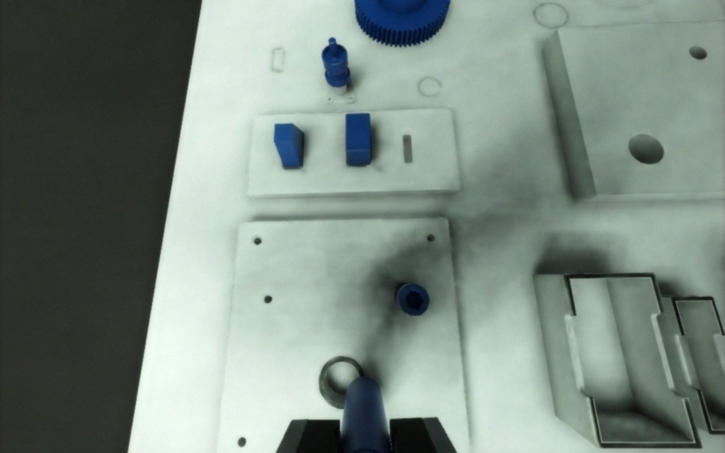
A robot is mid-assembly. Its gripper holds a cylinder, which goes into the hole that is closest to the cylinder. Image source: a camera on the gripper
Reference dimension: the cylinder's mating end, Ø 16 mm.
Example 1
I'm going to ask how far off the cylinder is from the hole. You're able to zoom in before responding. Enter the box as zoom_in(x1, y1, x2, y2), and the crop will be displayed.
zoom_in(250, 293, 410, 453)
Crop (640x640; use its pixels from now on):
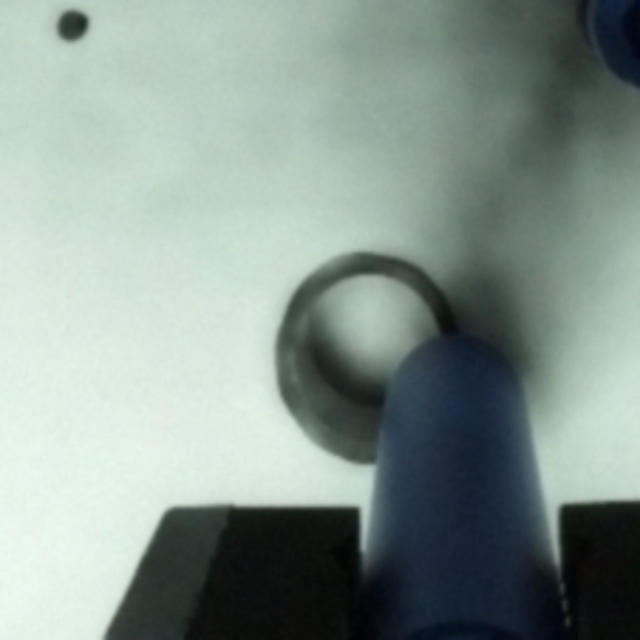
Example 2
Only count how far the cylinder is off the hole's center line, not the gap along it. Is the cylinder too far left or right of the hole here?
right
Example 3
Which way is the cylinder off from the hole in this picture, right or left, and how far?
Right, 10.6 mm
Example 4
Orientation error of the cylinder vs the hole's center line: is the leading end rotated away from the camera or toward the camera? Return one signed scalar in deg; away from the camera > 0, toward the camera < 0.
2
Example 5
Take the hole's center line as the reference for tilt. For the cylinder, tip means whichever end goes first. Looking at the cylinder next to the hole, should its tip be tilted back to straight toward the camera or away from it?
Its tip should be tilted back toward the camera.
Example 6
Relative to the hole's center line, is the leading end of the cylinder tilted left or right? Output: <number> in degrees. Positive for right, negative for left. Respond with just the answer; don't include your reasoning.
-1
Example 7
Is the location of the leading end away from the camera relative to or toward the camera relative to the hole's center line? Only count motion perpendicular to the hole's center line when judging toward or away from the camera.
away
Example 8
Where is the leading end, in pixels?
x=455, y=412
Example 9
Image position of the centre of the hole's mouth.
x=369, y=356
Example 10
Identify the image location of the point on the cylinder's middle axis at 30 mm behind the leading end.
x=458, y=586
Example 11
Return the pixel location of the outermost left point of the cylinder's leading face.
x=384, y=399
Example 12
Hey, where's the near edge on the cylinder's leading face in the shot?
x=466, y=332
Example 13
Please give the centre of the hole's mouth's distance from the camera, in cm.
12.8 cm
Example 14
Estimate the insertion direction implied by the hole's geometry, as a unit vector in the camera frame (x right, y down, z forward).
[0.03, 0.21, 0.98]
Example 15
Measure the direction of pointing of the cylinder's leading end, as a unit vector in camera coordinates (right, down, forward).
[0.00, 0.24, 0.97]
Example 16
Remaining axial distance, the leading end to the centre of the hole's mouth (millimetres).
1.2 mm
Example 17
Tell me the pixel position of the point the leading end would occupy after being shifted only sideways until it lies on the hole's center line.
x=367, y=361
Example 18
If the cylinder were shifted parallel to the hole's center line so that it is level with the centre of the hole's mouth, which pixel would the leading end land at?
x=455, y=406
